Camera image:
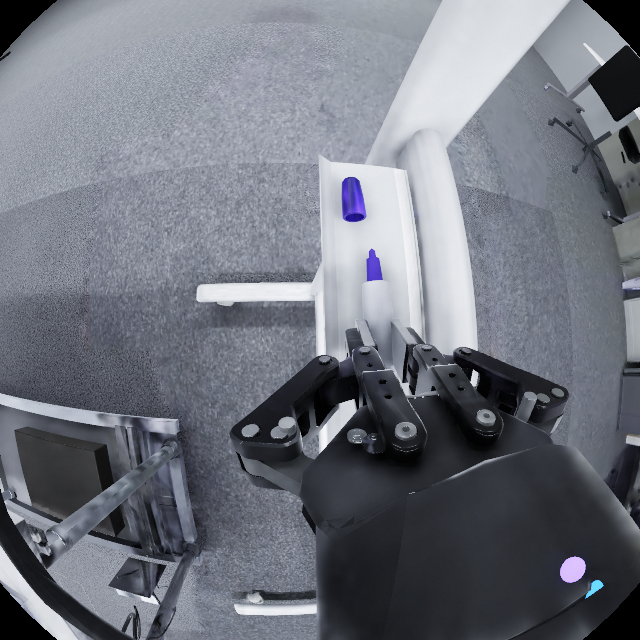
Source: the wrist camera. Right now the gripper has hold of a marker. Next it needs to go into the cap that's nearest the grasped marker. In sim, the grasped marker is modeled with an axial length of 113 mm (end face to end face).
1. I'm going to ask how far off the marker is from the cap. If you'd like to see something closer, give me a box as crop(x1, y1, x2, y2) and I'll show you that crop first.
crop(300, 190, 430, 320)
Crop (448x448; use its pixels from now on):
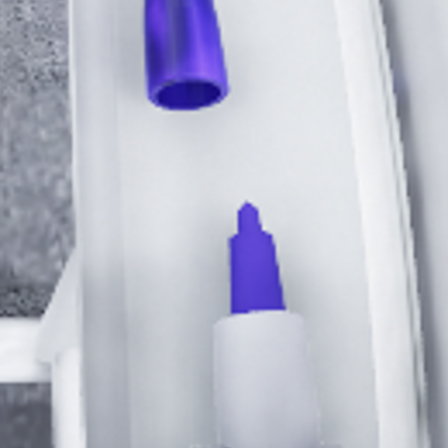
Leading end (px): (246, 199)
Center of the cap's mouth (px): (188, 94)
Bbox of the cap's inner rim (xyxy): [156, 80, 220, 108]
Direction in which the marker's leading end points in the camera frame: [-0.06, -0.99, 0.08]
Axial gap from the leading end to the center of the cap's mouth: 20.5 mm
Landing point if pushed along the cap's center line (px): (234, 96)
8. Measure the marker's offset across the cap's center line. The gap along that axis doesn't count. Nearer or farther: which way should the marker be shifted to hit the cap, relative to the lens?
Nearer
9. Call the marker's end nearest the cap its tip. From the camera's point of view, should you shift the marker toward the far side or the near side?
The near side
